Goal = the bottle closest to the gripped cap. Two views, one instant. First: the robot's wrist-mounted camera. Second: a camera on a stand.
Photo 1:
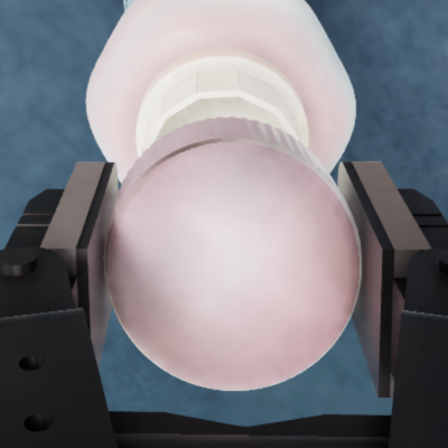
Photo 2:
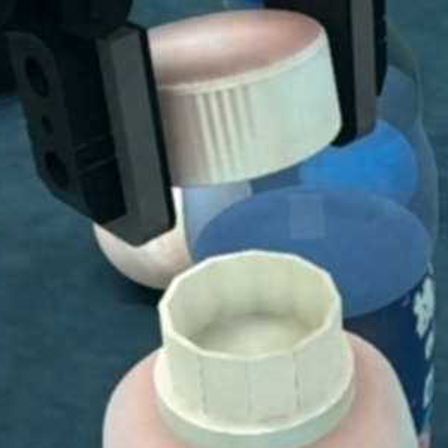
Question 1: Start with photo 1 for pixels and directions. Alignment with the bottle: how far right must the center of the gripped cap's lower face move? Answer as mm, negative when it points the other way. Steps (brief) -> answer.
Leading end at (227, 232), bottle at (223, 166)
Gap along the axis ≈ 34.1 mm
Pushed straight on, it lands at (224, 153)
Its miss has a component of 1.8 px right
Scale that way ≈ 4.8 px/mm
Offset = 1.8 / 4.8 = 0.4 mm
Final answer: -0.4
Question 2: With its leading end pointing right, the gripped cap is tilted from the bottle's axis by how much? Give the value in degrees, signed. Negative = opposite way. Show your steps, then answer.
Leading end at (227, 232)
10 mm back along its center line: (229, 250)
If it were straight, that would be at (229, 262)
The difference has a component of 1.2 px right
At about 6.26 px/mm, that's 1.2 / 6.26 = 0.2 mm
Its back end leans asin(0.2 / 10) = 1° that way, so its leading end points left
Final answer: -1
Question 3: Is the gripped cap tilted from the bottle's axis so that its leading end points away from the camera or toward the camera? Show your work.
Leading end at (227, 232)
10 mm back along its center line: (229, 250)
If it were straight, that would be at (229, 262)
The difference has a component of 11.2 px toward the camera
At about 5.64 px/mm, that's 11.2 / 5.64 = 2.0 mm
Its back end leans asin(2.0 / 10) = 12° that way, so its leading end points away from the camera
Final answer: Away
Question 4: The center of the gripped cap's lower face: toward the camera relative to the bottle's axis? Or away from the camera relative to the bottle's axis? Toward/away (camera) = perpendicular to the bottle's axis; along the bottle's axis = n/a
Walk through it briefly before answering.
Photo 1: leading end at (227, 232), bottle at (223, 166)
Photo 2: leading end at (228, 140), bottle at (250, 302)
Let g be the gap along the axis, d the offset away from photo 1's camera, and s the offset to the right in photo 1
s ≈ 0.4 mm
In photo 1 it looks 11.1 mm out along the axis: 0.41 g + 0.91 d = 11.1
In photo 2 it looks 28.6 mm out along the axis: 0.79 g - 0.47 d + 0.38 s = 28.6
Solving: g = 34.1 mm, d = -3.2 mm
Final answer: Toward
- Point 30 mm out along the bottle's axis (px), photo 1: (225, 236)
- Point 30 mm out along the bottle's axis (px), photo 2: (239, 167)
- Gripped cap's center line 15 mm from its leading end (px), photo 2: (212, 59)
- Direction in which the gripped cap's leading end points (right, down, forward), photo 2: [0.13, 0.89, 0.44]
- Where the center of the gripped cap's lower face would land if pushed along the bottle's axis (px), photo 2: (241, 295)
